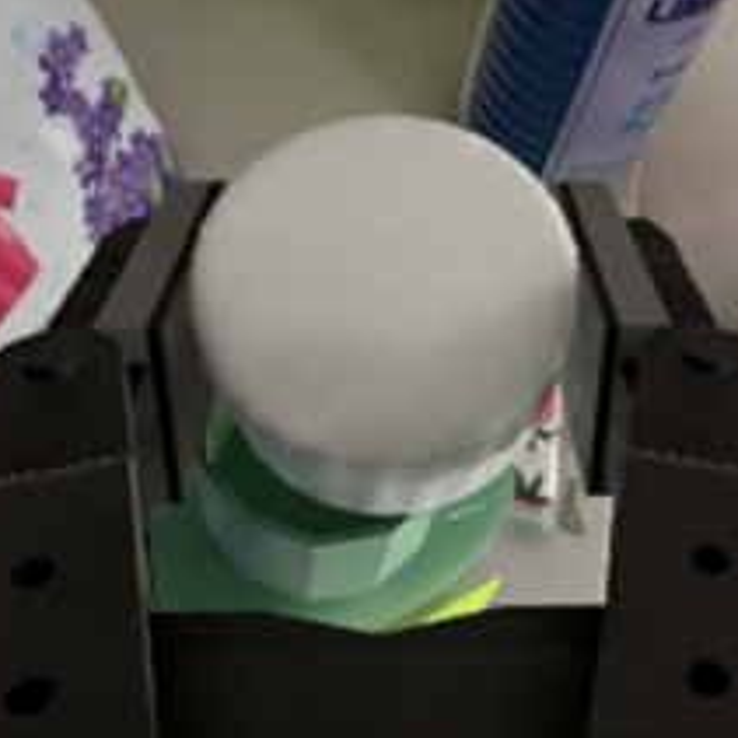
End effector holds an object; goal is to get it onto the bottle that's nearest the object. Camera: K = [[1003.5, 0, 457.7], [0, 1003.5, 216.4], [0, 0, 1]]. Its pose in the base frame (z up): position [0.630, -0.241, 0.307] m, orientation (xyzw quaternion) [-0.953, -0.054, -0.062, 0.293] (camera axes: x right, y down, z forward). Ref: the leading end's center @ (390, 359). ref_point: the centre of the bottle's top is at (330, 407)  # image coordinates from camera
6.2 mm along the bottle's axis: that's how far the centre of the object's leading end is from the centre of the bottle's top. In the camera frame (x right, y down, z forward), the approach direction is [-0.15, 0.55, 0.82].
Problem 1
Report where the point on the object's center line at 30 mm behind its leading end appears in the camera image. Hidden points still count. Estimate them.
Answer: (389, 285)
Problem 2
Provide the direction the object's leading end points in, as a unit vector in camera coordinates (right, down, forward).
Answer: [-0.06, 0.40, 0.92]
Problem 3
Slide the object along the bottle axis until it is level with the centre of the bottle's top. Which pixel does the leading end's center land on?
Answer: (386, 378)
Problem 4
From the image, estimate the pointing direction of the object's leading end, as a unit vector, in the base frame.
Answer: [0.08, 0.19, -0.98]
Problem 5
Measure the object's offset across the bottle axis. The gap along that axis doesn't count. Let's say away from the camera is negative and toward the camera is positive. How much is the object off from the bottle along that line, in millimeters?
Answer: -6 mm
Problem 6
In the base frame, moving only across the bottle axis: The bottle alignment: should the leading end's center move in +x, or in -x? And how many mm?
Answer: -x, 7 mm
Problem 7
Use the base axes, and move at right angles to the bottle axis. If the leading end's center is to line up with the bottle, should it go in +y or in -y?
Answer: -y
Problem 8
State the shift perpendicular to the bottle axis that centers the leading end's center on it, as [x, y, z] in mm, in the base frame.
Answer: [-7.2, -5.4, 0.0]
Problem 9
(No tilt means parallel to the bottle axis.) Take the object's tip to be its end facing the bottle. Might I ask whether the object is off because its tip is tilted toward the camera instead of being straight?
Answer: No
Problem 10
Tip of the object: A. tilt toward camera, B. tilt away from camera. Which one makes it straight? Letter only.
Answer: A
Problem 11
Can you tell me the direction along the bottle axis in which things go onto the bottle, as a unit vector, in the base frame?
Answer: [0.00, 0.00, -1.00]
